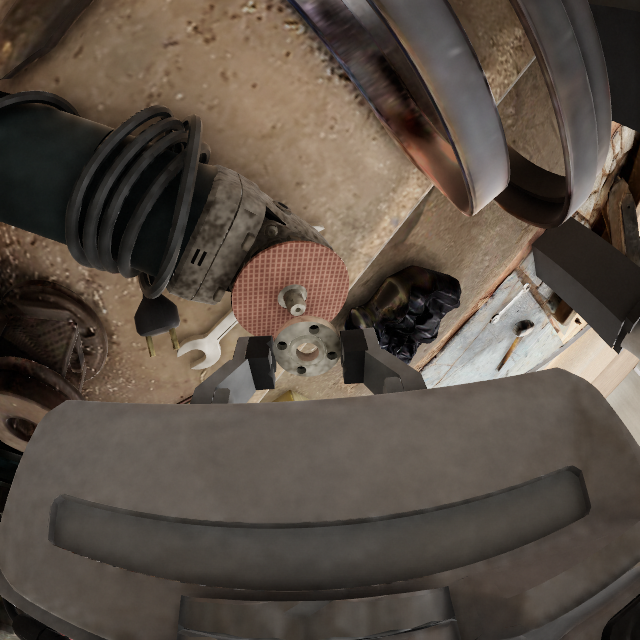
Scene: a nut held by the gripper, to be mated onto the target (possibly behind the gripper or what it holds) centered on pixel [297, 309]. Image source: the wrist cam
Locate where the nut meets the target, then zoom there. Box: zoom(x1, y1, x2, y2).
zoom(260, 270, 380, 390)
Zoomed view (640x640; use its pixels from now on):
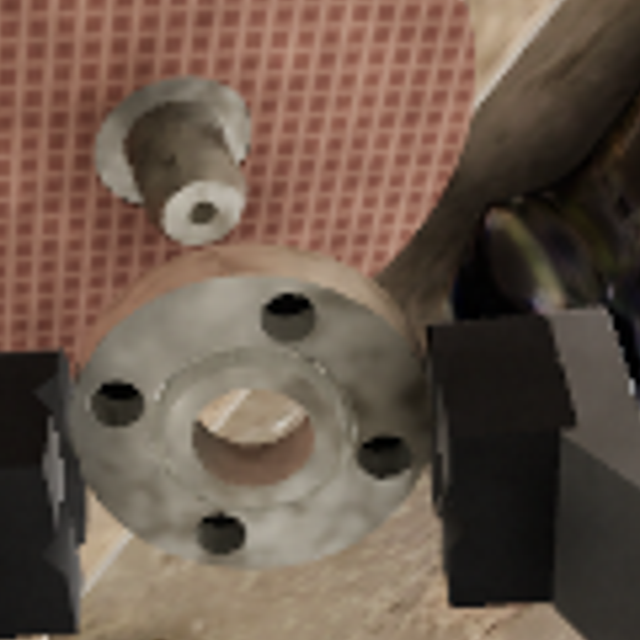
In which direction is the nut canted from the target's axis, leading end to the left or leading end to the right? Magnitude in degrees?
12° right
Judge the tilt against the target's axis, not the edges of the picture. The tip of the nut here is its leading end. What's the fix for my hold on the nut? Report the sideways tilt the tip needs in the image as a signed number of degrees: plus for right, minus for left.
-12°
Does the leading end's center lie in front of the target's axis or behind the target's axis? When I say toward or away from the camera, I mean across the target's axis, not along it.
Behind
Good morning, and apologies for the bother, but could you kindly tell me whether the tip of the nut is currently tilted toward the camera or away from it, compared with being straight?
Away
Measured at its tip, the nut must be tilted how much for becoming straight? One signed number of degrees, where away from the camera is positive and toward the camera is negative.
-15°
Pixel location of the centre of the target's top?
(202, 213)
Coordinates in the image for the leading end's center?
(252, 396)
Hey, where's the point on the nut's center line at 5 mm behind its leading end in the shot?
(252, 431)
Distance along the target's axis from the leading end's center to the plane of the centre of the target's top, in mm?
21.7 mm
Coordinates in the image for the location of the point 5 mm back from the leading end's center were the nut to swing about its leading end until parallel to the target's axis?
(269, 438)
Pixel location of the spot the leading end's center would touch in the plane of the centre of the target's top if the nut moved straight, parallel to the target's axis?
(187, 234)
